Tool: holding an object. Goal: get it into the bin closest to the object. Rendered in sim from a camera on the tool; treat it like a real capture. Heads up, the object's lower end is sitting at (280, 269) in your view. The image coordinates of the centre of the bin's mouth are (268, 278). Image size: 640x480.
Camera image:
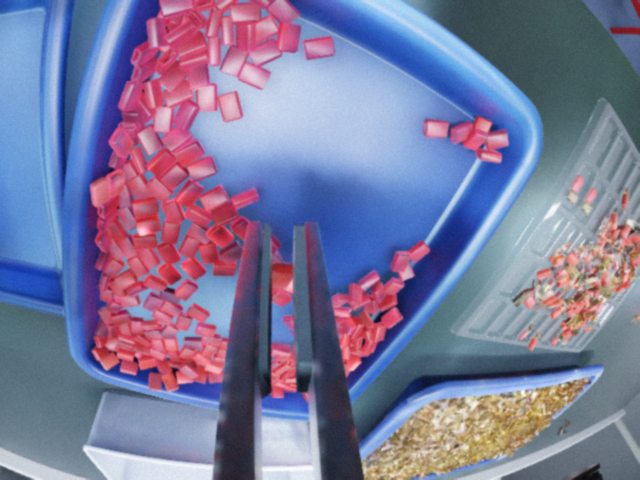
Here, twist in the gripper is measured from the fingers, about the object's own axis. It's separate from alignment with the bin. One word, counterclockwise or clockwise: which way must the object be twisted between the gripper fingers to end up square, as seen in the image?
counterclockwise

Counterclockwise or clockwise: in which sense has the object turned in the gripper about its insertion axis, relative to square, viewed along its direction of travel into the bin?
Clockwise

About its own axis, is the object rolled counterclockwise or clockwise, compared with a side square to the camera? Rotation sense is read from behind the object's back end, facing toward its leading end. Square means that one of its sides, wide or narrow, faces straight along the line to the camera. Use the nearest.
clockwise

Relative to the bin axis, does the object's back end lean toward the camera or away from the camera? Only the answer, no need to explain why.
away

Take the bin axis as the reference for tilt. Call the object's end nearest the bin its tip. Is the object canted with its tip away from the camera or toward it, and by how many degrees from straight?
Tip toward the camera, 24°

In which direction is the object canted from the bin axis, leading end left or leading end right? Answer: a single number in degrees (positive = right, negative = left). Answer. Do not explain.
5

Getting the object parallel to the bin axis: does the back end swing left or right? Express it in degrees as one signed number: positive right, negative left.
5

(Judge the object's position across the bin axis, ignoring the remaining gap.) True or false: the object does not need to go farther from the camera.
False

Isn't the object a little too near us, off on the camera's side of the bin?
Yes

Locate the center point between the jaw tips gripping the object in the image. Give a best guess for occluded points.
(283, 247)

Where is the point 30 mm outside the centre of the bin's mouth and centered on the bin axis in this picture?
(271, 329)

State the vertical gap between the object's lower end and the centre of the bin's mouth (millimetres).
23.3 mm

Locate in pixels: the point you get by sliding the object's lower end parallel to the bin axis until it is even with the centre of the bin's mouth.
(277, 234)
